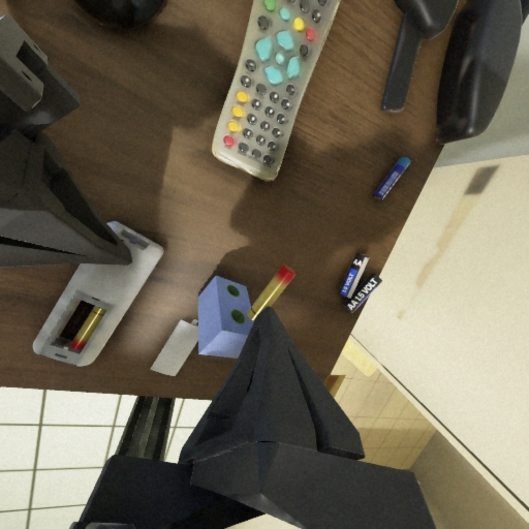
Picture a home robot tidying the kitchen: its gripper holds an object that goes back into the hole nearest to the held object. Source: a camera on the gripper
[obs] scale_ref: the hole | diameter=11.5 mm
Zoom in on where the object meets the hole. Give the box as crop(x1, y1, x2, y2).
crop(210, 270, 320, 380)
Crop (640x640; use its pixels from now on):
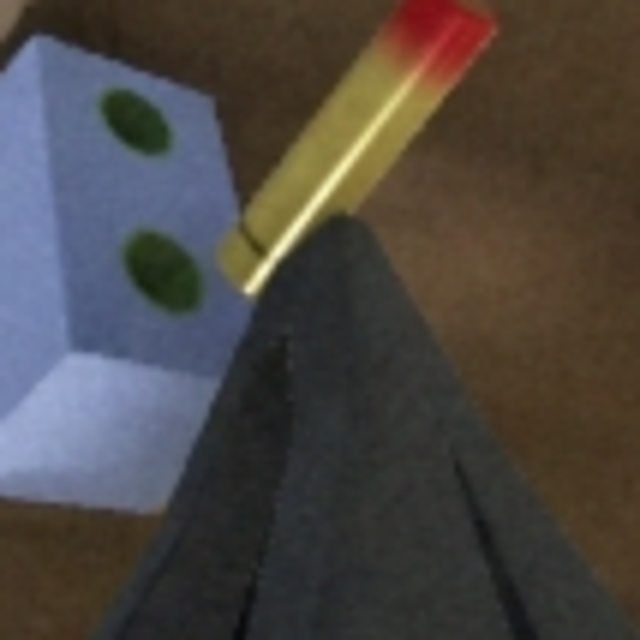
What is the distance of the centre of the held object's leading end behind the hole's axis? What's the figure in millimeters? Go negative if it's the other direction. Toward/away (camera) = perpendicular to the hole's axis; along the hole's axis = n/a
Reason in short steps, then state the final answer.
Leading end at [246, 278], hole at [164, 271]
Gap along the axis ≈ 11.2 mm
Pushed straight in, it lands at [193, 330]
Its miss has a component of 19.2 px toward the viewer
Scale that way ≈ 5.12 px/mm
Offset = 19.2 / 5.12 = 3.8 mm
=> -3.8
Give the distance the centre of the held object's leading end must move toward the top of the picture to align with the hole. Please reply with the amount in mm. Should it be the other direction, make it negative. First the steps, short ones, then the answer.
Leading end at [246, 278], hole at [164, 271]
Gap along the axis ≈ 11.2 mm
Pushed straight in, it lands at [193, 330]
Its miss has a component of 62.4 px toward the bottom of the picture
Scale that way ≈ 7.92 px/mm
Offset = 62.4 / 7.92 = 7.9 mm
=> 7.9
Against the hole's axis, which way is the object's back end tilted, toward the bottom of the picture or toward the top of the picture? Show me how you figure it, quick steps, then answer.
Leading end at [246, 278]
30 mm back along its center line: [389, 93]
If it were straight, that would be at [407, 124]
The difference has a component of 34.1 px toward the top of the picture
At about 8.92 px/mm, that's 34.1 / 8.92 = 3.8 mm
Its back end leans asin(3.8 / 30) = 7° that way, so its leading end points toward the bottom of the picture
=> Up
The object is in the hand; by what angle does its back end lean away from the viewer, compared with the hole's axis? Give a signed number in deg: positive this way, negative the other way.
6
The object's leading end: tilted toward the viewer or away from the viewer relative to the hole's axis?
Toward
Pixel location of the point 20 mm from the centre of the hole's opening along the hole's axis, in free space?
[257, 176]
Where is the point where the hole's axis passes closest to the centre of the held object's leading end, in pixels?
[215, 219]
